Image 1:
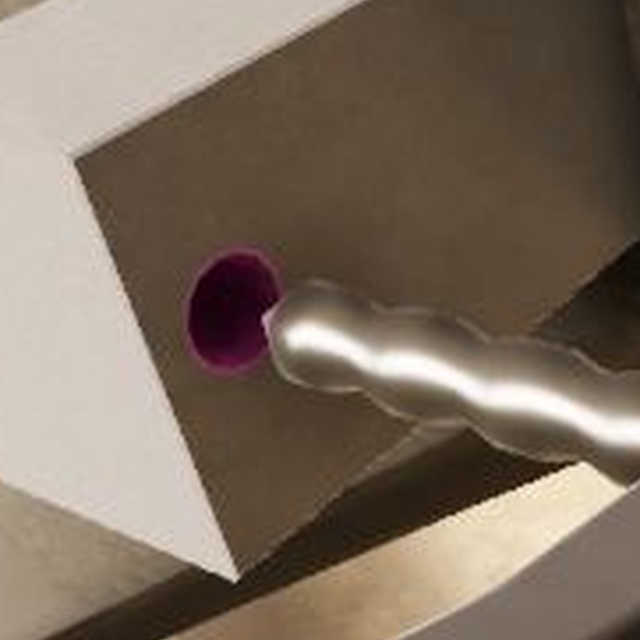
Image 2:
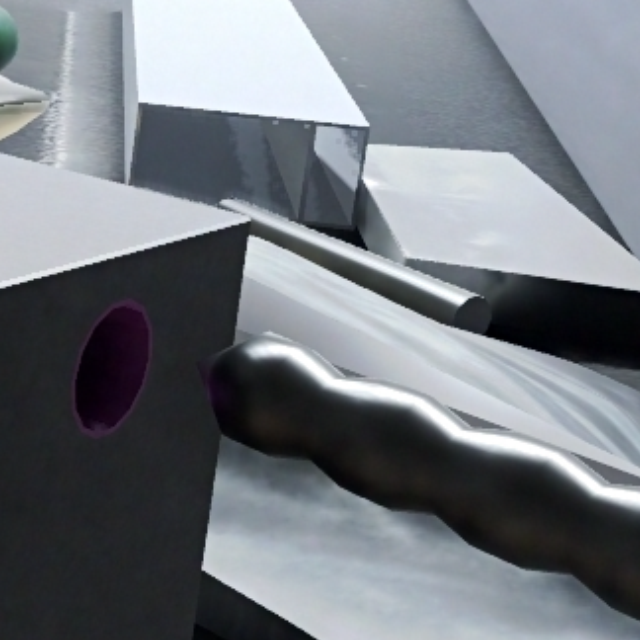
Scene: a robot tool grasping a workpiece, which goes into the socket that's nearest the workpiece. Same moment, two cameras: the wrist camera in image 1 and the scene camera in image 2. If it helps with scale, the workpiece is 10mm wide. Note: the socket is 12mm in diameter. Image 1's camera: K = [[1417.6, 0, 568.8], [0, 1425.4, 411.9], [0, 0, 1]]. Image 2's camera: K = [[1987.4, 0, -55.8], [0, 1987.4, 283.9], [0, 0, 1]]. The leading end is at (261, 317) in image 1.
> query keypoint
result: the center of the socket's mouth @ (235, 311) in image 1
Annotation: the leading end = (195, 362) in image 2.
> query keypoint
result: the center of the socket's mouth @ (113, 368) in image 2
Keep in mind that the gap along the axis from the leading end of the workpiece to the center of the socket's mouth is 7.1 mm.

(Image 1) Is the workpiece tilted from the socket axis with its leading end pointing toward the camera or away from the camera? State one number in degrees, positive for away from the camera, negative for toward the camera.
-6
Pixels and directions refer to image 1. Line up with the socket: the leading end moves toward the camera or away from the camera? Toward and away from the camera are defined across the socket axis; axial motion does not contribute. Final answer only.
Away
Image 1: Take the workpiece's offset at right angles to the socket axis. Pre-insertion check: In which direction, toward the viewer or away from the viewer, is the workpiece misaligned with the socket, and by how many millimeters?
Toward the viewer, 3.0 mm
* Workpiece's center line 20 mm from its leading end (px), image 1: (425, 366)
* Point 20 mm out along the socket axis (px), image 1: (377, 350)
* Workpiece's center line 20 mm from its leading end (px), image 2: (390, 444)
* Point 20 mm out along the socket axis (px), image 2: (310, 432)
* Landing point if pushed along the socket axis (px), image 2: (128, 342)
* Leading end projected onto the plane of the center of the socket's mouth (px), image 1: (213, 304)
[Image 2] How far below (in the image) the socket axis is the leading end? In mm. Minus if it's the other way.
-2.7
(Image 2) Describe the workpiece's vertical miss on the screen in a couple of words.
Too far up
